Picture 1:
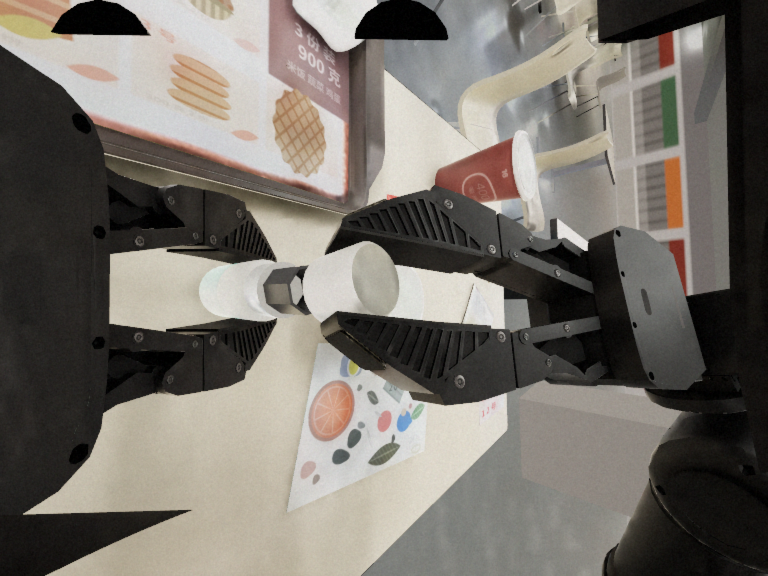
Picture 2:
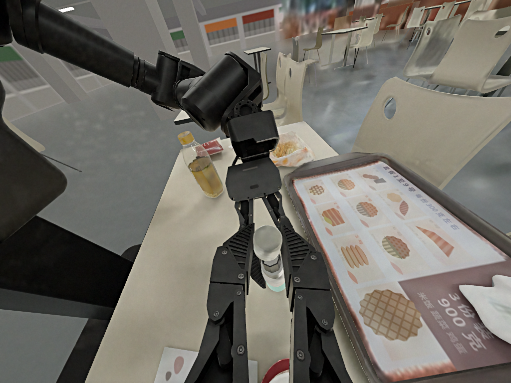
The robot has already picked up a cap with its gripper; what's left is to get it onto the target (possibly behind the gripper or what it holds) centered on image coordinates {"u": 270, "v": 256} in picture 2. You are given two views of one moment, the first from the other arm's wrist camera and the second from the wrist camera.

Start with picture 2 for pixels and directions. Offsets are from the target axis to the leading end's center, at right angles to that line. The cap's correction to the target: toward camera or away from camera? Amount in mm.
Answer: Toward camera, 3 mm.

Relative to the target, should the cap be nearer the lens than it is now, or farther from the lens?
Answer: Nearer

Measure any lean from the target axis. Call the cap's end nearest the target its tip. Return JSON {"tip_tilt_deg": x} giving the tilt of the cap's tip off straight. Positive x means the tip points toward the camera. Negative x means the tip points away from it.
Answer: {"tip_tilt_deg": -4}

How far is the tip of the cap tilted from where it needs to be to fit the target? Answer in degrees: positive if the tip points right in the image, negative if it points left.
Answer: -9°
